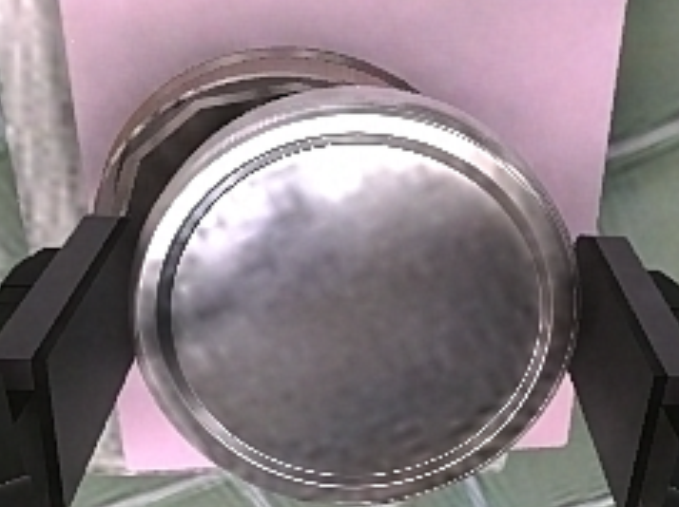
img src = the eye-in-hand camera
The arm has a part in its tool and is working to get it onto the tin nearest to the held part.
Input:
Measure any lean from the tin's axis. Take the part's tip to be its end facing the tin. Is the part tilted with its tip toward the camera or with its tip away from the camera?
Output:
It's tilted 9° with its tip away from the camera.

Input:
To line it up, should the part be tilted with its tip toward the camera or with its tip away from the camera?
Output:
Tilt it 9° with its tip toward the camera.

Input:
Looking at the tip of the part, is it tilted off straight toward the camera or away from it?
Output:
Away

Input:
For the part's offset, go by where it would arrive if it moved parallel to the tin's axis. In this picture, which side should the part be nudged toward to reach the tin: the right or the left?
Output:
It should be nudged toward the left.

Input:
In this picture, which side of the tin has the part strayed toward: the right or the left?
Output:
It has strayed toward the right.
